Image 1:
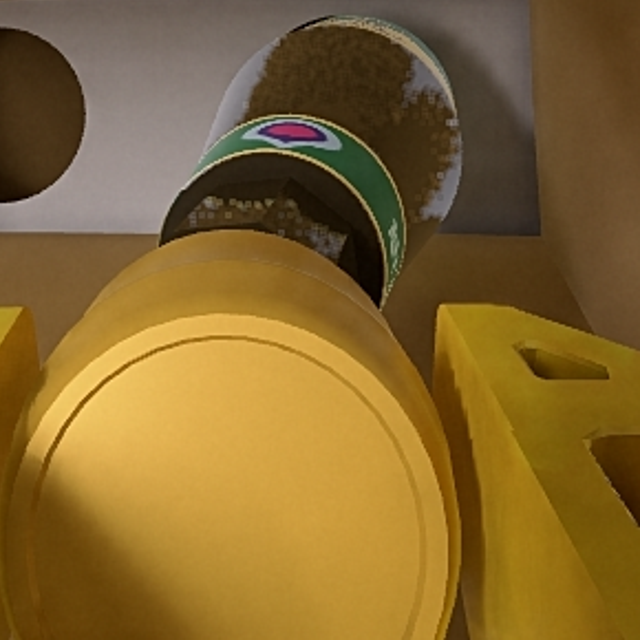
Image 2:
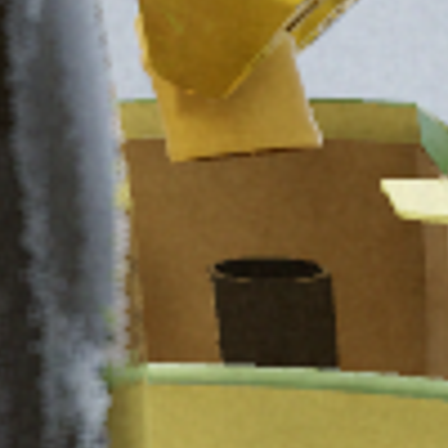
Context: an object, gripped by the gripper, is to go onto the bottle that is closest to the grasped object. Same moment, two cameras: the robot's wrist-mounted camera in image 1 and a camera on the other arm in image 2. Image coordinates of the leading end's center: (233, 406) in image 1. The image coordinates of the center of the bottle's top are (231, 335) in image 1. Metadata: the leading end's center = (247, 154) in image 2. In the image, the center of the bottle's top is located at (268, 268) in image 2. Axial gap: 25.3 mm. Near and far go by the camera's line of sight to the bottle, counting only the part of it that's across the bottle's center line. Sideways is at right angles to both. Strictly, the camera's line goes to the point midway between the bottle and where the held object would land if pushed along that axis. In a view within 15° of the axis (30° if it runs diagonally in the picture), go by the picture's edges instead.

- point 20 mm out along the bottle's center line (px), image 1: (195, 397)
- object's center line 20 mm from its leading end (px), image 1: (229, 475)
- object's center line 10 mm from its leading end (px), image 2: (234, 110)
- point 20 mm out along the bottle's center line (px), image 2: (256, 180)
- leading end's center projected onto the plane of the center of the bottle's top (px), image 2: (262, 263)
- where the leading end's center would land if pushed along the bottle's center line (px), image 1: (271, 324)

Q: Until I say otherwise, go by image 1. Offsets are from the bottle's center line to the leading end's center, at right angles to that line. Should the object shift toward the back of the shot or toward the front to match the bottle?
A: Toward the back

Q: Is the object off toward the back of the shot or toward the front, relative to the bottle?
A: Toward the front

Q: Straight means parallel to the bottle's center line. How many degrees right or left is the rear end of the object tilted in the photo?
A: 5° right.

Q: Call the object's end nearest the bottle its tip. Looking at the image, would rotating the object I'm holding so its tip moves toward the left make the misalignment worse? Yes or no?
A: Yes

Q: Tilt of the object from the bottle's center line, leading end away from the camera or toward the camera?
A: away

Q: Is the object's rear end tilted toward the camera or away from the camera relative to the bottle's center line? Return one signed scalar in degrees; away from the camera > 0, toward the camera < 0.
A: -10

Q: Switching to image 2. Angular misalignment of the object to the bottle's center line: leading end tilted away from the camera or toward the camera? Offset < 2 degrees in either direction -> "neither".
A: toward
